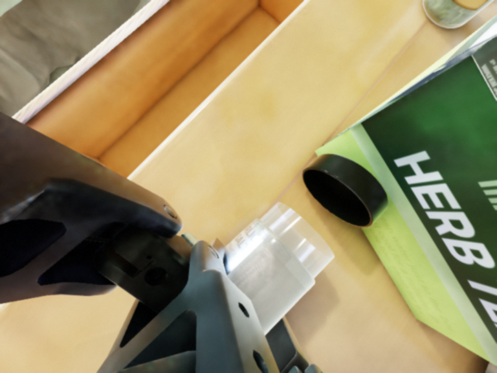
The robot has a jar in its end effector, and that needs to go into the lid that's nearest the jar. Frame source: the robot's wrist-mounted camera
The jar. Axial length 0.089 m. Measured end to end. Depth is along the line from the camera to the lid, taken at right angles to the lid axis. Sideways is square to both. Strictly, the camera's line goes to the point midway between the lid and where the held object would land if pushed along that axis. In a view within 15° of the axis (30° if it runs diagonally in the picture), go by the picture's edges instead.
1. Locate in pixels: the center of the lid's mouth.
(332, 197)
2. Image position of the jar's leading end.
(303, 228)
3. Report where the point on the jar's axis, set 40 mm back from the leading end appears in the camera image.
(248, 282)
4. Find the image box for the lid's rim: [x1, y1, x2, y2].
[303, 169, 370, 226]
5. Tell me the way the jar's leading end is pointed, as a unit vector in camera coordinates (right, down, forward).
[0.74, -0.66, 0.12]
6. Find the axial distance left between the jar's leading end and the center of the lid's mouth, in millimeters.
24.8 mm
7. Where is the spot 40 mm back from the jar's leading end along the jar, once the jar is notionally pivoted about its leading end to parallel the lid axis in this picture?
(249, 282)
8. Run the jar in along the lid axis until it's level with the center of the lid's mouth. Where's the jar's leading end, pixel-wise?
(333, 198)
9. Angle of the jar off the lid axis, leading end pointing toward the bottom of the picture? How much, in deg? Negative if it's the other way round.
0
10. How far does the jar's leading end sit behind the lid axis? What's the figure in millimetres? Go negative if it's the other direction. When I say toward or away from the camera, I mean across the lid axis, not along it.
-1.0
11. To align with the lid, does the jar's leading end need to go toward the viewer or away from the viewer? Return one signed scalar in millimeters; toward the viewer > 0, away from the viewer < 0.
-1.0
